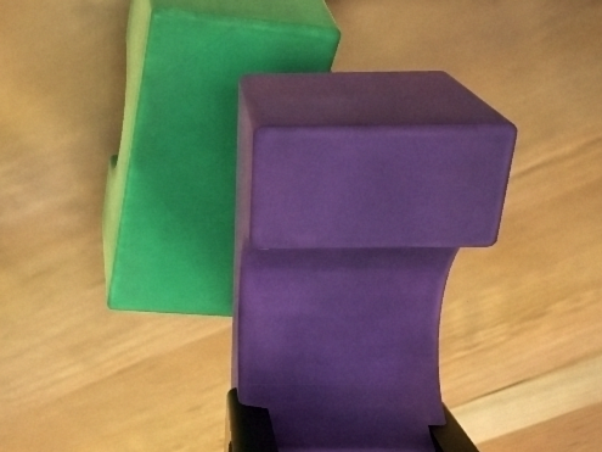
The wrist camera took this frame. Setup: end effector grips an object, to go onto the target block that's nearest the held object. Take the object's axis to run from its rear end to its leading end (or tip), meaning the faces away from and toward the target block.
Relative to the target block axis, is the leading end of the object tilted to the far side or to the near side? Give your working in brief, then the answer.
Leading end at (326, 261)
30 mm back along its center line: (351, 331)
If it were straight, that would be at (363, 369)
The difference has a component of 33.7 px to the near side
At about 3.78 px/mm, that's 33.7 / 3.78 = 8.9 mm
Its rear end leans asin(8.9 / 30) = 17° that way, so its leading end points to the far side
So: far side
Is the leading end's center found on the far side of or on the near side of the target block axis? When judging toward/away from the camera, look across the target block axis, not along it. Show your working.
Leading end at (326, 261), target block at (210, 190)
Gap along the axis ≈ 20.5 mm
Pushed straight on, it lands at (305, 202)
Its miss has a component of 39.7 px to the far side
Scale that way ≈ 3.71 px/mm
Offset = 39.7 / 3.71 = 10.7 mm
So: far side
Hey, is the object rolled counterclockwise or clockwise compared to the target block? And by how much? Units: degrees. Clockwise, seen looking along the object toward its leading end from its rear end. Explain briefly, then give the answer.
Across its leading end, its midline runs from (233, 262) to (419, 261)
Matched to the target block, that would run from (235, 248) to (416, 275)
So it's rolled about 10° counterclockwise
So: 10° counterclockwise
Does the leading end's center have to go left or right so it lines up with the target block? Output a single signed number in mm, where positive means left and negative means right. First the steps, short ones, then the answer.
Leading end at (326, 261), target block at (210, 190)
Gap along the axis ≈ 20.5 mm
Pushed straight on, it lands at (305, 202)
Its miss has a component of 88.0 px right
Scale that way ≈ 4.65 px/mm
Offset = 88.0 / 4.65 = 18.9 mm
So: +18.9
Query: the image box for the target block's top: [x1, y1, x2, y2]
[105, 9, 346, 320]
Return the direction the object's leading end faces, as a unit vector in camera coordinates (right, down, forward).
[0.03, -0.49, 0.87]
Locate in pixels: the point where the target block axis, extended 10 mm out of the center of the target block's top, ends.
(216, 218)
